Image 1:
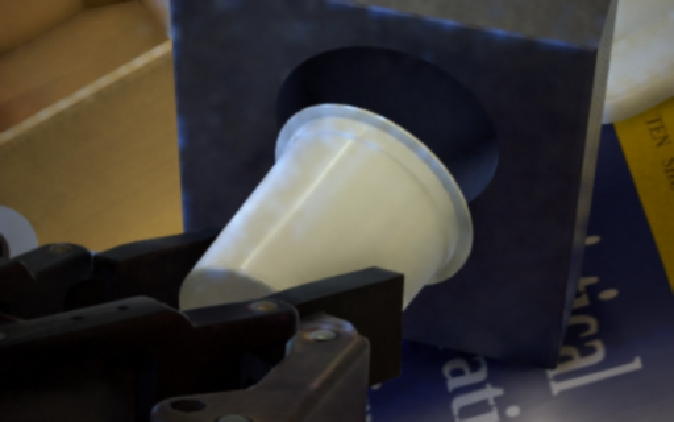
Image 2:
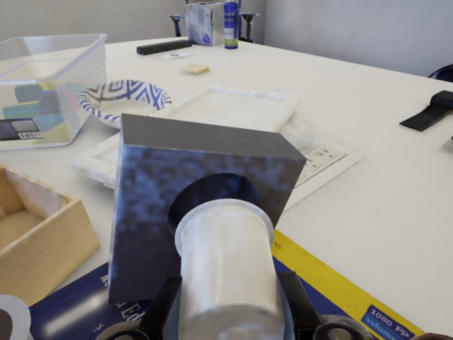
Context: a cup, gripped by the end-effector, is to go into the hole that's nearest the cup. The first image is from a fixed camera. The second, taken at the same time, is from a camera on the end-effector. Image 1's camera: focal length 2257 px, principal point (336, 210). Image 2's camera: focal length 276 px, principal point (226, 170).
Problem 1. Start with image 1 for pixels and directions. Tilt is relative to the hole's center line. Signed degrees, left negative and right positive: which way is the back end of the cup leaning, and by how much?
-15.4°

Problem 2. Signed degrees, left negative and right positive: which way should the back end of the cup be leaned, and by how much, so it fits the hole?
+15.4°

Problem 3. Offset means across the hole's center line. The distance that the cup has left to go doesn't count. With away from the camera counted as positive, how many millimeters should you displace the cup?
-3 mm

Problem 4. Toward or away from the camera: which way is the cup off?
Away from the camera

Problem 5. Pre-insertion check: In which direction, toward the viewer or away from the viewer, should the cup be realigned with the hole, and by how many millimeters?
Toward the viewer, 3 mm

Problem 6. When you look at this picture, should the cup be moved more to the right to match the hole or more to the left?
left

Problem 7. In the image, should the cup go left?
Yes
